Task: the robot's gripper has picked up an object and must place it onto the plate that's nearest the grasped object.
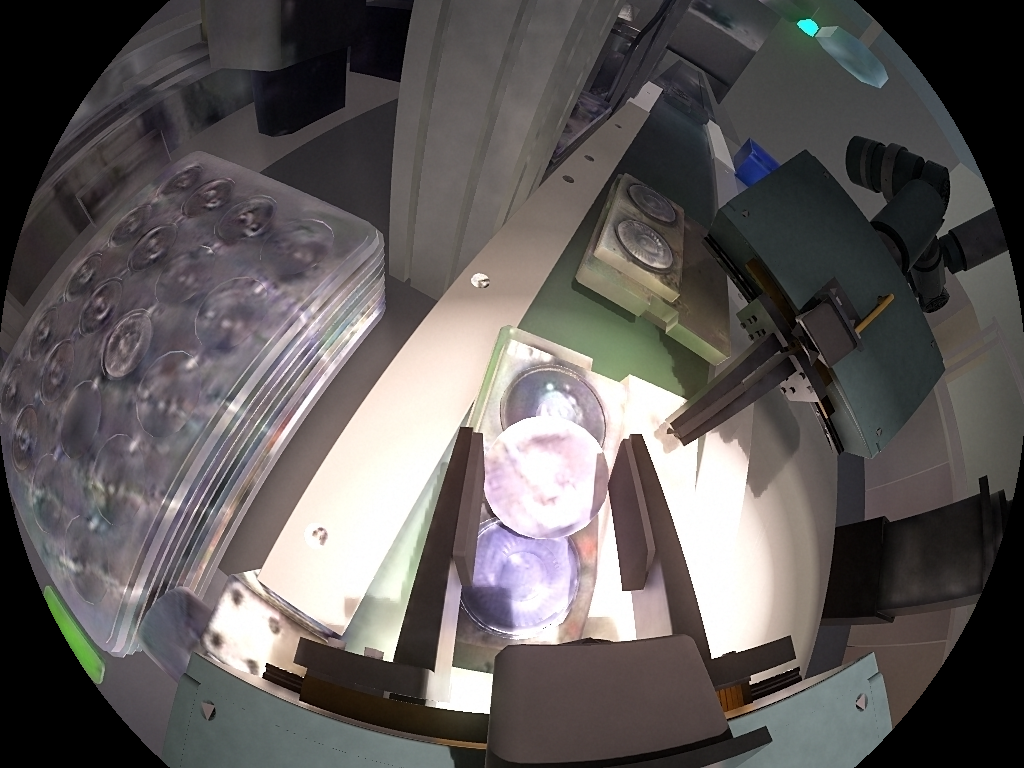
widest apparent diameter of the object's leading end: 127 px
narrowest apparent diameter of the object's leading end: 123 px
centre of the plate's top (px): (542, 496)
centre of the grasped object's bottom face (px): (546, 475)
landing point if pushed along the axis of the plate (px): (534, 481)

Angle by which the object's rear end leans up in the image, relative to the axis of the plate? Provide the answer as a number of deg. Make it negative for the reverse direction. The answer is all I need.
8

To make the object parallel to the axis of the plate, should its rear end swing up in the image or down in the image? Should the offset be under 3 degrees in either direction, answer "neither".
down
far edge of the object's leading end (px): (603, 452)

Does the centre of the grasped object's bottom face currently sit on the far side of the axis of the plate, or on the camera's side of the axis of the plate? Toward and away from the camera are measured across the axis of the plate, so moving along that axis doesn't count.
camera's side

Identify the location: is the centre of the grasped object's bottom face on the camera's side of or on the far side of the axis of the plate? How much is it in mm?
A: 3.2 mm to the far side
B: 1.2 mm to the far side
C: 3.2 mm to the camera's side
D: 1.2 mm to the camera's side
D

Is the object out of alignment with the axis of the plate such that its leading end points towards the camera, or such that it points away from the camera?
away

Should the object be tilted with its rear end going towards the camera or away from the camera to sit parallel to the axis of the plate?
away
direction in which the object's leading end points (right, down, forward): [0.01, 0.44, 0.90]
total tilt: 17 degrees
